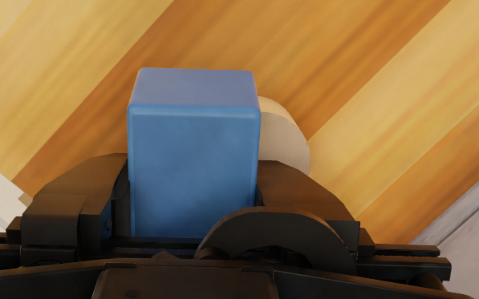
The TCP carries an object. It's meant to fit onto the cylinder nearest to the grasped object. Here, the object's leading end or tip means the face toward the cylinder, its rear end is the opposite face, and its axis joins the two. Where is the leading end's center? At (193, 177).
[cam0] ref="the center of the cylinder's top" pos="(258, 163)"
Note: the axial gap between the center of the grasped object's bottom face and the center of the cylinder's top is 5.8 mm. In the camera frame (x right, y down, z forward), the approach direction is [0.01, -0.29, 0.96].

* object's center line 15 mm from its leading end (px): (192, 203)
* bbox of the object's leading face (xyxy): [138, 65, 254, 274]
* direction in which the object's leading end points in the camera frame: [0.01, -0.45, 0.89]
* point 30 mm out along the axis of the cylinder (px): (268, 194)
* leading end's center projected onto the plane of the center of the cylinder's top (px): (193, 172)
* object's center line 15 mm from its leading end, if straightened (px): (192, 193)

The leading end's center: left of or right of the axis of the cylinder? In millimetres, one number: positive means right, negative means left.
-18

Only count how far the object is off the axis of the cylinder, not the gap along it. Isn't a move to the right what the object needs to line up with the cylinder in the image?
Yes

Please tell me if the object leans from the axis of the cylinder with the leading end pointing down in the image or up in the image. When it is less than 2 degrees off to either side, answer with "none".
up

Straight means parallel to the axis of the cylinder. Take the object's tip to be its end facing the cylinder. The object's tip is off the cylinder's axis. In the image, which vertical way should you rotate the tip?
Down

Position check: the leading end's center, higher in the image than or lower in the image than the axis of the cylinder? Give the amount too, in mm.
3 mm lower

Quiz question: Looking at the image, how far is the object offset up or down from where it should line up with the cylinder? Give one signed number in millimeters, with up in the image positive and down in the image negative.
-3 mm
